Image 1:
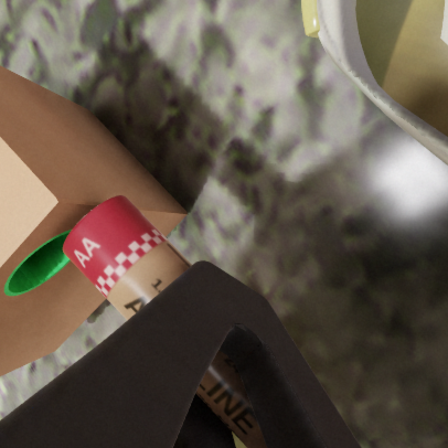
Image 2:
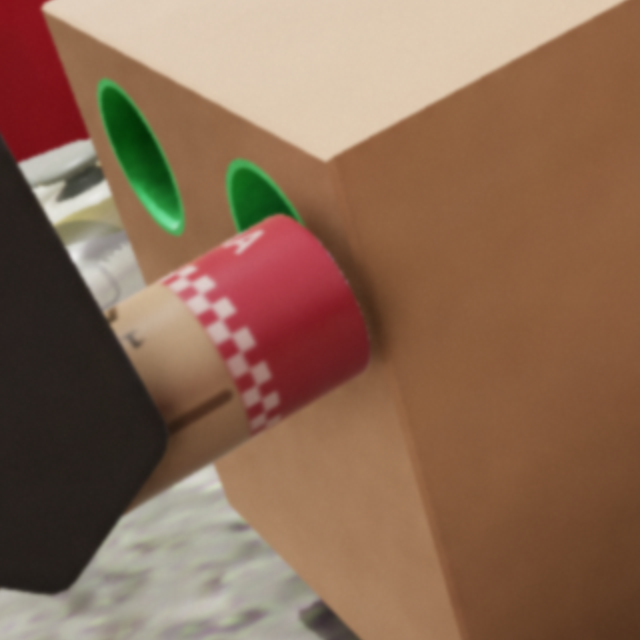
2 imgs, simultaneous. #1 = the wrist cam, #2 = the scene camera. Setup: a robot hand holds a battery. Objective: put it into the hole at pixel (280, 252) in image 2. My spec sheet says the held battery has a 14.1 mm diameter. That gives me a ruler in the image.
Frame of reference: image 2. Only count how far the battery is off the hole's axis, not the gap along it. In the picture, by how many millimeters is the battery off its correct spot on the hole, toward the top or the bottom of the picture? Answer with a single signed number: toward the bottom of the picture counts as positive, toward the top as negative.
+4.4 mm

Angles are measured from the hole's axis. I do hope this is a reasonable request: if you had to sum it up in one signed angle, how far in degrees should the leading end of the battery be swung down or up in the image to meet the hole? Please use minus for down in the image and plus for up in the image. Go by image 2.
-2°

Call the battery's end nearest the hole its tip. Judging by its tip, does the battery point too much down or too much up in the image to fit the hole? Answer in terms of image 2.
up

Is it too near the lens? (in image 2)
Yes

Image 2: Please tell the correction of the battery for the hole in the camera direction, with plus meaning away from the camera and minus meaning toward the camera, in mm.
+11.9 mm
